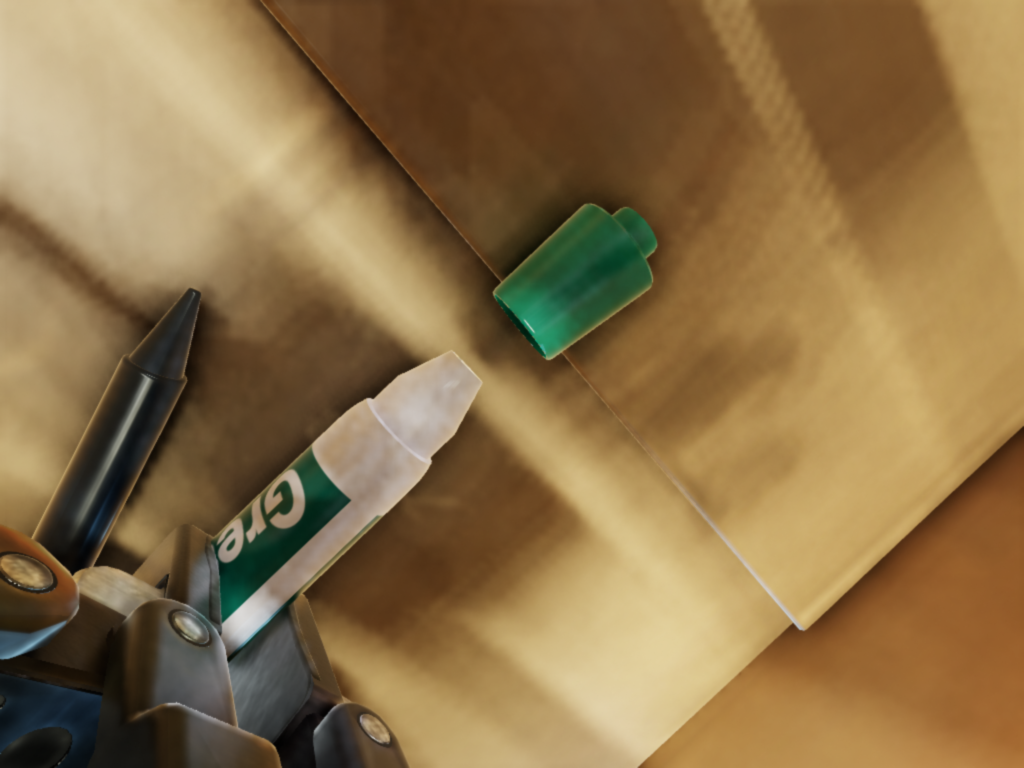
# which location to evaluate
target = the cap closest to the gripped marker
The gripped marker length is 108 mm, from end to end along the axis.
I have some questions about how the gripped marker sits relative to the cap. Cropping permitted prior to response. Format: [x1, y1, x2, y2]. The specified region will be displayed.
[200, 140, 620, 560]
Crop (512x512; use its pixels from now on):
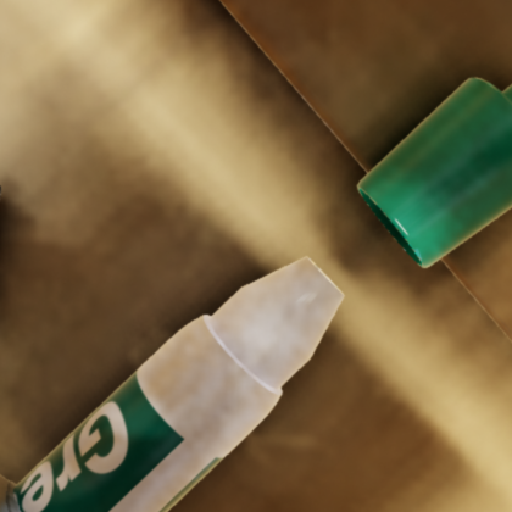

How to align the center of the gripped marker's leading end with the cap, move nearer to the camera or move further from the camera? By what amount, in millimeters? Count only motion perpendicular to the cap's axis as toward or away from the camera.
Can't tell exactly from this view: somewhere between 3.0 mm nearer and 7.0 mm further. A closer look or another angle would help.

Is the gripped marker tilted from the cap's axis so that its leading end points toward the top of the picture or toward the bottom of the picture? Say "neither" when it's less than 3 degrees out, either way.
up

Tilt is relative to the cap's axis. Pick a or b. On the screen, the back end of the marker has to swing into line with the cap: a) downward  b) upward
b

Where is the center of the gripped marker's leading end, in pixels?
x=325, y=275

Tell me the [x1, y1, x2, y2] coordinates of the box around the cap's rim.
[359, 188, 422, 265]

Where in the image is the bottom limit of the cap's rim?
x=422, y=265

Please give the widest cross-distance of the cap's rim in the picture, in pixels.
99

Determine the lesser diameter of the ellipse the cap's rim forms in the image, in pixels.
8

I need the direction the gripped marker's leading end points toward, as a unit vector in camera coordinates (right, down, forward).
[0.72, -0.69, 0.00]

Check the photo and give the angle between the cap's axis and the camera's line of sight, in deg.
85

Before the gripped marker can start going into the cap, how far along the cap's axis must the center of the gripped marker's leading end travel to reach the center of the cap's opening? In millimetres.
12.0 mm

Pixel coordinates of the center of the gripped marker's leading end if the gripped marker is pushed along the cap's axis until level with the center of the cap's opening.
x=388, y=223

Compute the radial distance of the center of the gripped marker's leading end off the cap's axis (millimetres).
1.7
